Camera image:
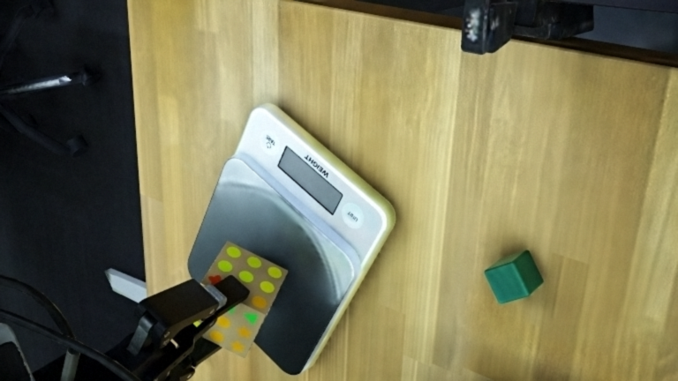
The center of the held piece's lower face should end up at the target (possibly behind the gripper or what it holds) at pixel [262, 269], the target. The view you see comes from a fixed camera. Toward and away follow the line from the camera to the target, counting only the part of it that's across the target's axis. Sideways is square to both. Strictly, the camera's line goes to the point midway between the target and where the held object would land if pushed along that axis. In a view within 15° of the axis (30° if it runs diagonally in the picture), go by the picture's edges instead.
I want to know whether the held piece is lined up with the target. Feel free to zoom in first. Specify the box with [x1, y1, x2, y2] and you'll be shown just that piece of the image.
[120, 21, 480, 381]
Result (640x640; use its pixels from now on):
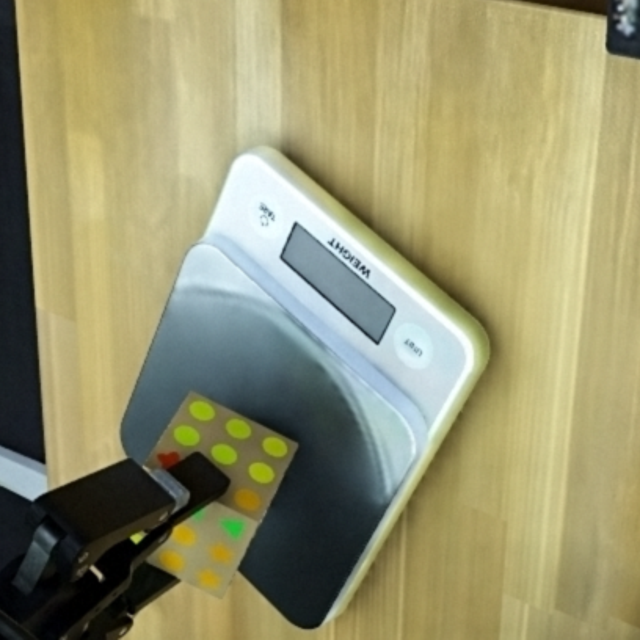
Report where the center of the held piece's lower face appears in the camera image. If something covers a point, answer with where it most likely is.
[227, 456]
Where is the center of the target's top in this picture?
[253, 441]
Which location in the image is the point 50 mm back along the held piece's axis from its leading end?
[188, 526]
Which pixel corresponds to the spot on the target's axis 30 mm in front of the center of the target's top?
[210, 465]
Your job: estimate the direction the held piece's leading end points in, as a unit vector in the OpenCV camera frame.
[0.26, -0.54, 0.80]
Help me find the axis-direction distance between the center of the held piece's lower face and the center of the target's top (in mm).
17.0 mm
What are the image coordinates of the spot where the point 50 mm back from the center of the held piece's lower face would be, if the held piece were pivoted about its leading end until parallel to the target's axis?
[150, 498]
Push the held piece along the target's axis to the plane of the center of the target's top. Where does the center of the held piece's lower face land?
[251, 442]
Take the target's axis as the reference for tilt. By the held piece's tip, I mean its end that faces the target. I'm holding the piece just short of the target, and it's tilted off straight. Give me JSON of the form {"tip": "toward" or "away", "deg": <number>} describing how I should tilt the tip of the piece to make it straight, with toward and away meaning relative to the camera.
{"tip": "toward", "deg": 10}
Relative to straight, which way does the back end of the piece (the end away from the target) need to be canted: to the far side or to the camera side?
Far side
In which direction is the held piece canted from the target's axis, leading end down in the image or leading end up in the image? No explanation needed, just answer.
up
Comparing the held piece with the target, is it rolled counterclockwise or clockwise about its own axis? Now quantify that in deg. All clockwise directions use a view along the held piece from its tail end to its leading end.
0 deg
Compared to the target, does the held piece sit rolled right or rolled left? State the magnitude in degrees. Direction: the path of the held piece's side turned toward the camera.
0 deg
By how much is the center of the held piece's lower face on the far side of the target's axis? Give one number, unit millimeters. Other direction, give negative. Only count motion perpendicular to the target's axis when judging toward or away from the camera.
1.4
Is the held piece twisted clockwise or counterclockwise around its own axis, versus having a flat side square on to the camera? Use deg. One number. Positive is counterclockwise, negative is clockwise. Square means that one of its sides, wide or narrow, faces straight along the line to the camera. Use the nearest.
4
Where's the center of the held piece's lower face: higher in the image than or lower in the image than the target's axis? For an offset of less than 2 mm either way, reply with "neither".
neither
